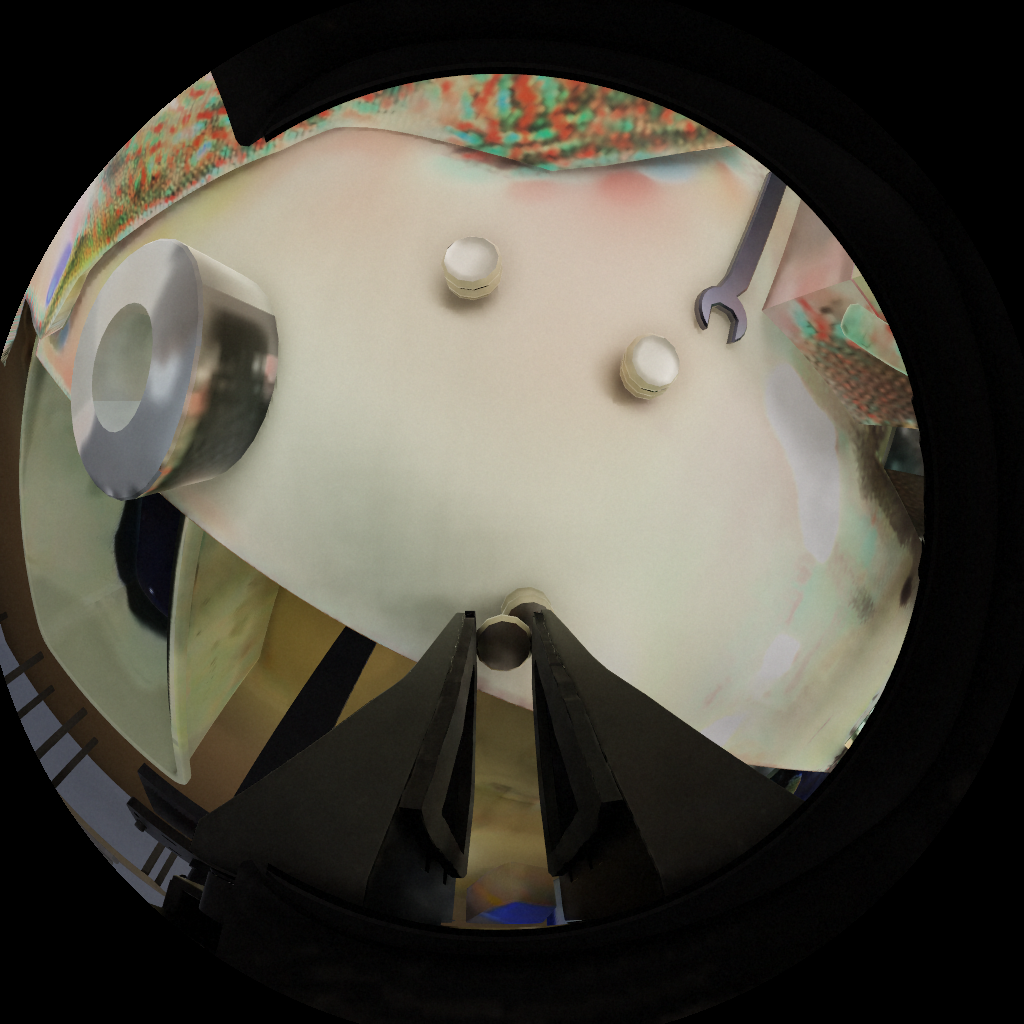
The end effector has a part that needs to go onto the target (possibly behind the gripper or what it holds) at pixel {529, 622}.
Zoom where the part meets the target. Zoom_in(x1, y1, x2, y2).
zoom_in(450, 550, 610, 710)
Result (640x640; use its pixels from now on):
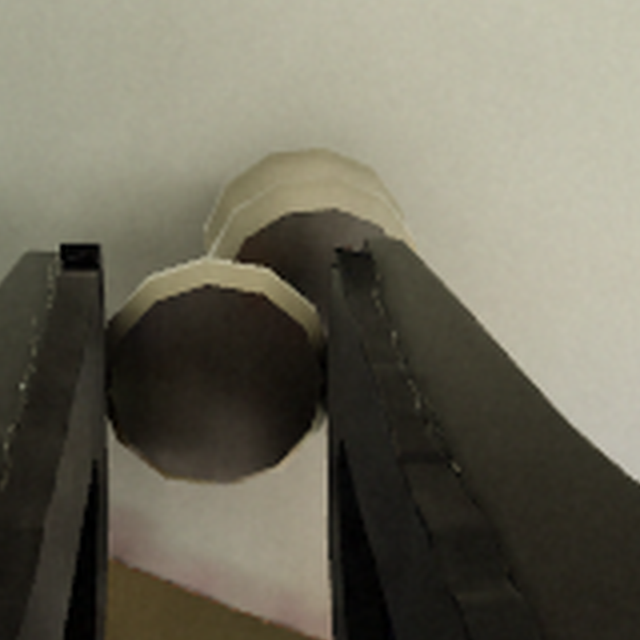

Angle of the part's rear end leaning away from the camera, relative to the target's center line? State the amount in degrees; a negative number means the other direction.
-15

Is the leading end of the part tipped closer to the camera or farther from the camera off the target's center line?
Farther

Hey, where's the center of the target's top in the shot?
(317, 291)

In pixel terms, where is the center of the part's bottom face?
(215, 366)

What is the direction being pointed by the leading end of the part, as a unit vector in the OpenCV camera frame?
[-0.04, 0.05, 1.00]

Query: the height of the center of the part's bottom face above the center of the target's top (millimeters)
9.3

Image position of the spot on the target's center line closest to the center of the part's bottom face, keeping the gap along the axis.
(328, 355)

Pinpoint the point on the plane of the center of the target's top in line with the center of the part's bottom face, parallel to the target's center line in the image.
(212, 300)
